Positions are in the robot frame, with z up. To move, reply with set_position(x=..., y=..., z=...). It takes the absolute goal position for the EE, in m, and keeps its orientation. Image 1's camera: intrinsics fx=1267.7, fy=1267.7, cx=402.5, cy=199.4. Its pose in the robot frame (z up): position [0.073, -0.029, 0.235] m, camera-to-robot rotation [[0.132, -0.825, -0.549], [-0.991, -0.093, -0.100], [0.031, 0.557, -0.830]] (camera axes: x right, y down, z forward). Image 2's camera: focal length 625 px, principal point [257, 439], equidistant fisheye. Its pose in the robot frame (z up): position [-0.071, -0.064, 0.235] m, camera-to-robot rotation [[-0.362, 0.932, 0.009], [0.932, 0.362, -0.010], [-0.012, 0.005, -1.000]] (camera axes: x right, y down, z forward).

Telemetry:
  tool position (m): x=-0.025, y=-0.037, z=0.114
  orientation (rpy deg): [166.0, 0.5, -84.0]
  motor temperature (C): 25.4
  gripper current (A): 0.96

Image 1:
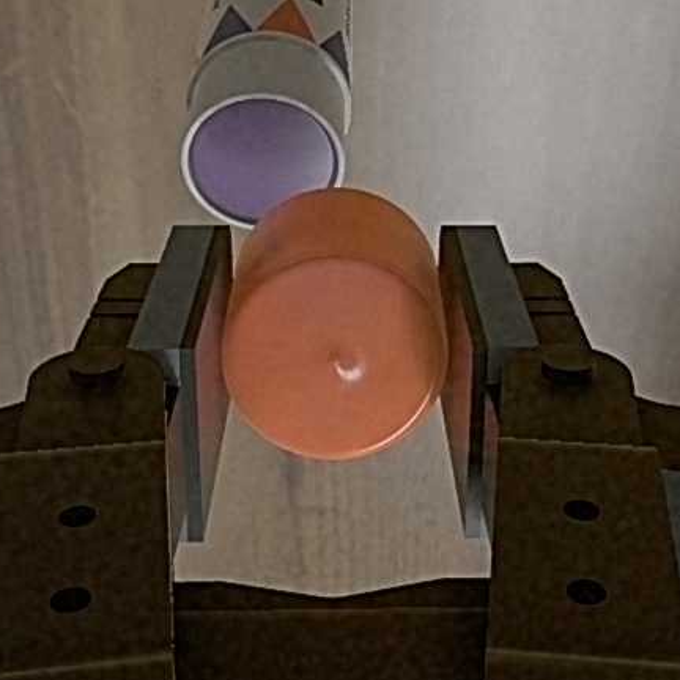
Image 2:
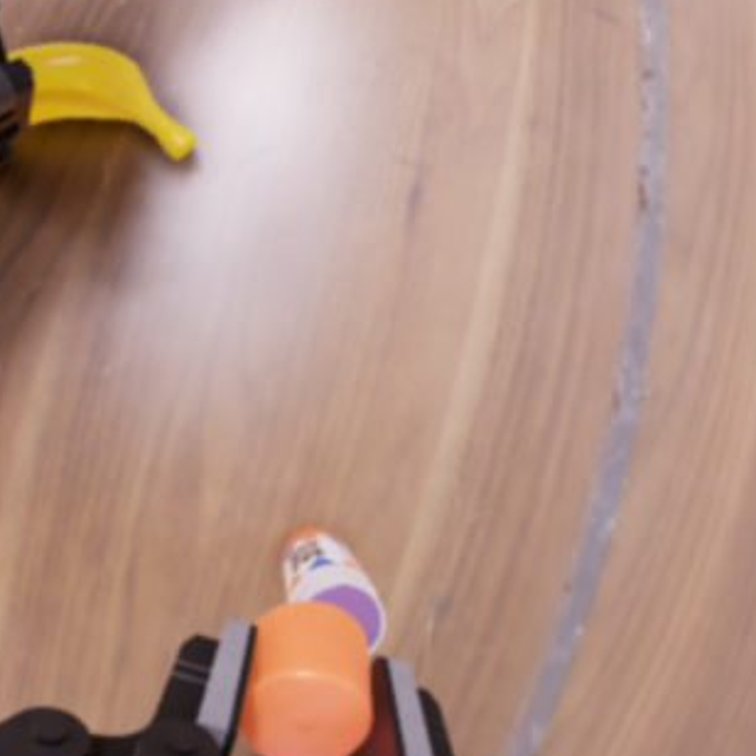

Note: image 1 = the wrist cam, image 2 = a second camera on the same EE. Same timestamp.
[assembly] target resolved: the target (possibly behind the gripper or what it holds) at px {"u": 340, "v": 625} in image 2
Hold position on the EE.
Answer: set_position(x=-0.025, y=-0.037, z=0.114)
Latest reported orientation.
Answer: [166.0, 0.5, -84.0]
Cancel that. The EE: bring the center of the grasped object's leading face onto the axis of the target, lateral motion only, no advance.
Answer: set_position(x=-0.026, y=-0.025, z=0.114)
